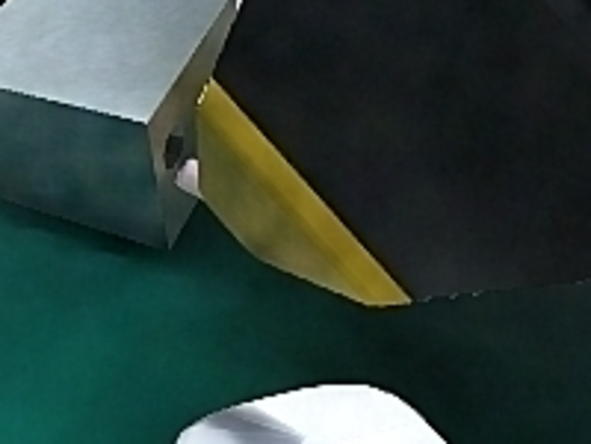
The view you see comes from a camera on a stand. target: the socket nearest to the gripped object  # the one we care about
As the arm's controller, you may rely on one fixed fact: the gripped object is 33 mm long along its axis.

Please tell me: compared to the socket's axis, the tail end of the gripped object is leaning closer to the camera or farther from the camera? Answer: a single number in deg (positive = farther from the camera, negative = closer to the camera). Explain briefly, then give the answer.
If it were straight, the gripped object would be seen about 70° from end-on
It's seen about 77° from end-on
Its tail end leans 77 - 70 = 7° farther from the camera, so its leading end points closer to the camera
Answer: 7
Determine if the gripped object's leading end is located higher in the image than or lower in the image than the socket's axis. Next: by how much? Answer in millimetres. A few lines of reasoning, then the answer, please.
Leading end at (183, 170), socket at (174, 146)
Gap along the axis ≈ 3.4 mm
Pushed straight in, it lands at (165, 166)
Its miss has a component of 21.0 px down in the image
Scale that way ≈ 5.65 px/mm
Offset = 21.0 / 5.65 = 3.7 mm
Answer: Lower, 3.7 mm
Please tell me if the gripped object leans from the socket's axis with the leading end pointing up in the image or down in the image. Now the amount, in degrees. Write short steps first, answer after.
Leading end at (183, 170)
10 mm back along its center line: (233, 198)
If it were straight, that would be at (236, 185)
The difference has a component of 13.6 px down in the image
At about 5.88 px/mm, that's 13.6 / 5.88 = 2.3 mm
Its tail end leans asin(2.3 / 10) = 13° that way, so its leading end points up in the image
Answer: Up, 13°
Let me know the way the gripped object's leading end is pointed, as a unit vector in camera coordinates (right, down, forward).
[-0.83, -0.48, 0.31]
